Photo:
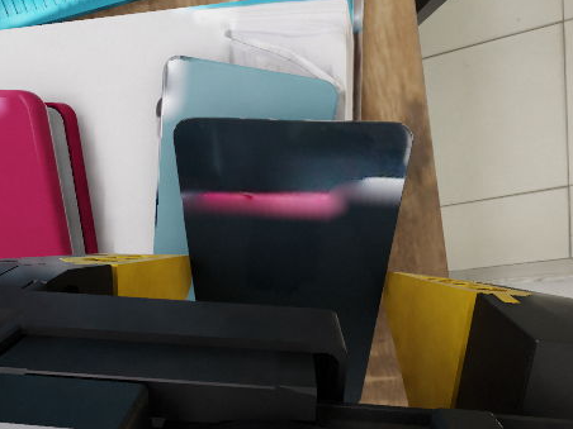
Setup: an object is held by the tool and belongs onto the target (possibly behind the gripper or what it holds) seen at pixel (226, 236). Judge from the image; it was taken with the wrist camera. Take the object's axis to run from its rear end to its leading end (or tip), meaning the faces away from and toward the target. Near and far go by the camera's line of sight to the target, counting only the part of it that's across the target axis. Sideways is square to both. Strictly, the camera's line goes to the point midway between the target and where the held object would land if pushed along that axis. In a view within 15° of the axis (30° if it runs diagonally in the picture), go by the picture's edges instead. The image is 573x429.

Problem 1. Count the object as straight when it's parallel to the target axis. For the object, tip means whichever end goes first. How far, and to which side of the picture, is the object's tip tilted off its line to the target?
9° to the left
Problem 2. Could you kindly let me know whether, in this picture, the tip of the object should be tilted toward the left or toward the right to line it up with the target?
The tip should be tilted toward the right.
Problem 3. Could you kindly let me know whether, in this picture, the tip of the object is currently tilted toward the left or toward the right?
The tip is tilted toward the left.
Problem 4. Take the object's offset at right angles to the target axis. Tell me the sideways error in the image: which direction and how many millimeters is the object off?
Right, 35.8 mm
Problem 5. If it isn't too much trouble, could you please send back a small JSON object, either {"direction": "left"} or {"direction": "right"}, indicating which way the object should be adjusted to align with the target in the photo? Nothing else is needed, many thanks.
{"direction": "left"}
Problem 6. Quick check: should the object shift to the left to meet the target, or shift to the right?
It should shift to the left.
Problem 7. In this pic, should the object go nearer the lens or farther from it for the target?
Nearer
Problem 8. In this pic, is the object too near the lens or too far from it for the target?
Too far
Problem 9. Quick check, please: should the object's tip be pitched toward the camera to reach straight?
No
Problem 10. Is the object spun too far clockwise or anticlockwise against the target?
anticlockwise
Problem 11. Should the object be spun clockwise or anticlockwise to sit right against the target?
clockwise
